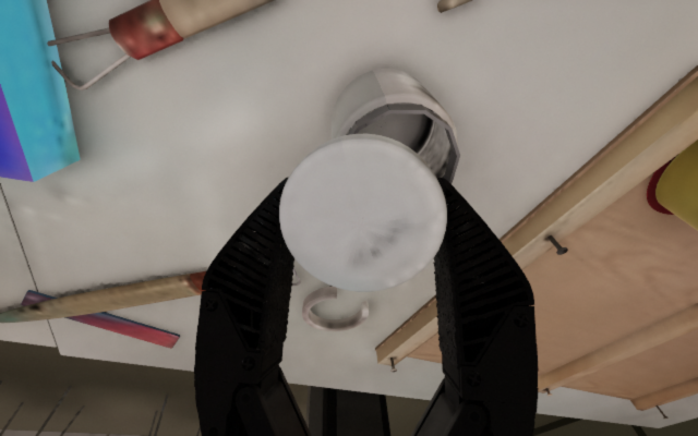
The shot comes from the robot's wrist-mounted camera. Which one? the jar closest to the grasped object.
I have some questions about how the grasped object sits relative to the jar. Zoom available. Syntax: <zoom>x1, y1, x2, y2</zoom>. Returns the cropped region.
<zoom>210, 0, 540, 330</zoom>
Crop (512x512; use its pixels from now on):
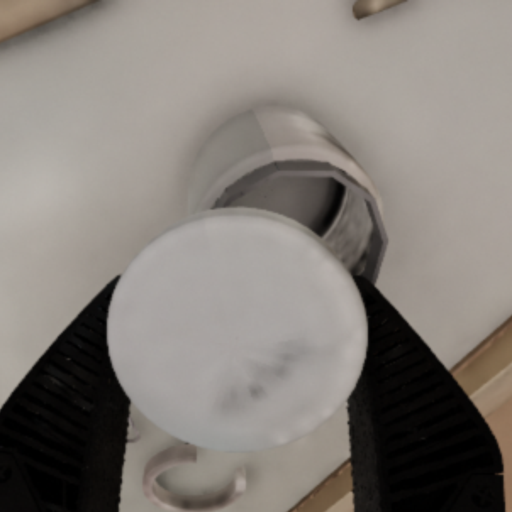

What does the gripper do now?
Tilt the grasped object's back end 3 degrees right and 17 degrees away from the camera, pivoting on its leading end. Move the grasped object 18.3 mm right and 0.5 mm toward the camera. Then push it straight on.
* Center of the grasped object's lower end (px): [235, 330]
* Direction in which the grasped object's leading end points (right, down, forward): [0.09, -0.41, 0.91]
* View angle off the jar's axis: 33 degrees
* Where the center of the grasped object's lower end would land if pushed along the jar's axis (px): [229, 281]
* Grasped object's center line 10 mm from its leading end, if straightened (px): [239, 358]
